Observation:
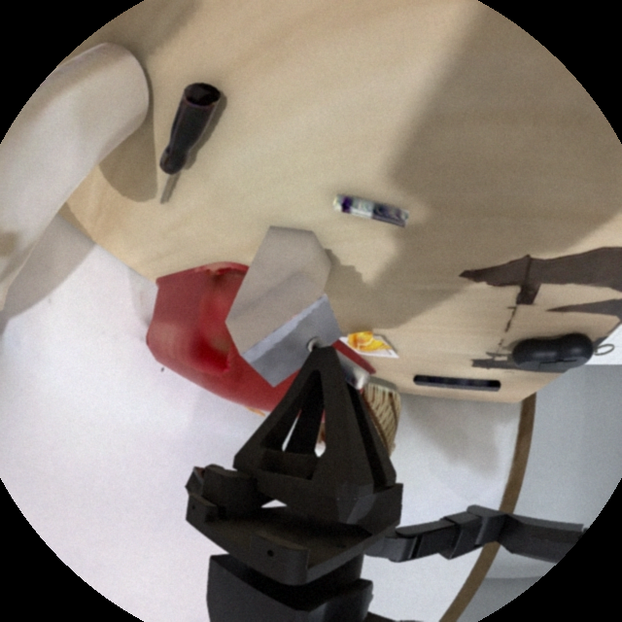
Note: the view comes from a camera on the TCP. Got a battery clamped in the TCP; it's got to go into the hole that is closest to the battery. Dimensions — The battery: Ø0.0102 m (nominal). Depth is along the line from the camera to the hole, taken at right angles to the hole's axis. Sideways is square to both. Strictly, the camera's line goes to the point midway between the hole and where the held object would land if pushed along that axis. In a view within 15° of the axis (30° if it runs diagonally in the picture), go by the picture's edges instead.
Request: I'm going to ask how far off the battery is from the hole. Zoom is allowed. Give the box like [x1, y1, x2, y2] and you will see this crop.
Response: [290, 320, 390, 420]
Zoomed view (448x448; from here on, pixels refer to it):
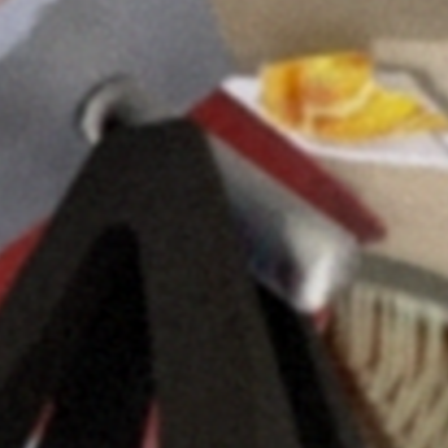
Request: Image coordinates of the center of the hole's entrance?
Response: (108, 109)
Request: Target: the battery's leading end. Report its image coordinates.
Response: (109, 108)
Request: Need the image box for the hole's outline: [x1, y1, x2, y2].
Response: [72, 75, 142, 141]
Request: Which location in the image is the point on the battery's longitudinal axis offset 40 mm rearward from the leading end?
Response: (306, 258)
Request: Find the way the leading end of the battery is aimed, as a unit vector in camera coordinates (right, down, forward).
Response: [-0.55, -0.34, 0.76]
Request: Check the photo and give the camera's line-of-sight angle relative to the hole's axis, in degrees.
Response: 51 degrees
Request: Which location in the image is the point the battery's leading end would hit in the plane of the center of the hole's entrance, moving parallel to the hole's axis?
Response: (108, 106)
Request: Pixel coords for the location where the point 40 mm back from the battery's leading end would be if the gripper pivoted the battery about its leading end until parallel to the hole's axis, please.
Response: (286, 305)
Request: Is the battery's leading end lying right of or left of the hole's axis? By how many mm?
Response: Right, 0.2 mm
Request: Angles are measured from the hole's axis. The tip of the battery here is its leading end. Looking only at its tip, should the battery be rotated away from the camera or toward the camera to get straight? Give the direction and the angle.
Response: Toward the camera, 7°
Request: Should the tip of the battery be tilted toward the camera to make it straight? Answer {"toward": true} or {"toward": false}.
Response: {"toward": true}
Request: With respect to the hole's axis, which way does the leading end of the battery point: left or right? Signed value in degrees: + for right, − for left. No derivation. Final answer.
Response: -8
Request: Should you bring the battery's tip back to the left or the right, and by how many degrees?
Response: The right, 8°
